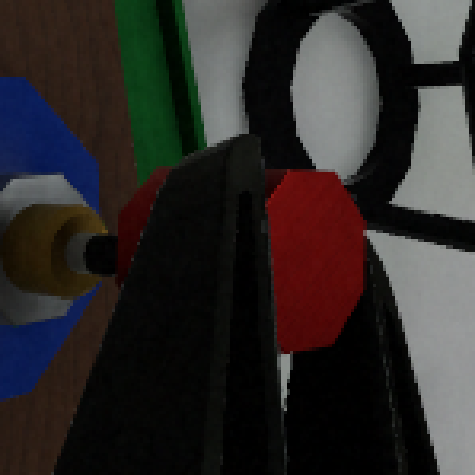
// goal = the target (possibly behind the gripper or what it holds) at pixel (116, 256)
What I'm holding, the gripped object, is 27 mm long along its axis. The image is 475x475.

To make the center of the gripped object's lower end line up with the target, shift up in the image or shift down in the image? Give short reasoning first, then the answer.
Leading end at (177, 245), target at (116, 256)
Gap along the axis ≈ 16.3 mm
Pushed straight on, it lands at (108, 239)
Its miss has a component of 15.6 px up in the image
Scale that way ≈ 6.2 px/mm
Offset = 15.6 / 6.2 = 2.5 mm
=> down
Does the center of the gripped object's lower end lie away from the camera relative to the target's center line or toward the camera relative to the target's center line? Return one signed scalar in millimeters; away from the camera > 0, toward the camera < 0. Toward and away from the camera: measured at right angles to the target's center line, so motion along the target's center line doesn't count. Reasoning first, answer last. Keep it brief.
Leading end at (177, 245), target at (116, 256)
Gap along the axis ≈ 16.3 mm
Pushed straight on, it lands at (108, 239)
Its miss has a component of 9.4 px toward the camera
Scale that way ≈ 4.65 px/mm
Offset = 9.4 / 4.65 = 2.0 mm
=> -2.0
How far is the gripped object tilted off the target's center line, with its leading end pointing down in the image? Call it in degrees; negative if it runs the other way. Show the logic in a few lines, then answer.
Leading end at (177, 245)
20 mm back along its center line: (273, 255)
If it were straight, that would be at (276, 254)
The difference has a component of 1.2 px down in the image
At about 7.28 px/mm, that's 1.2 / 7.28 = 0.2 mm
Its tail end leans asin(0.2 / 20) = 1° that way, so its leading end points up in the image
=> -1
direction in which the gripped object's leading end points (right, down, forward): [-0.73, 0.06, 0.68]
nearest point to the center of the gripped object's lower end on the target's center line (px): (185, 263)
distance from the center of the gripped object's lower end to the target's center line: 3.2 mm
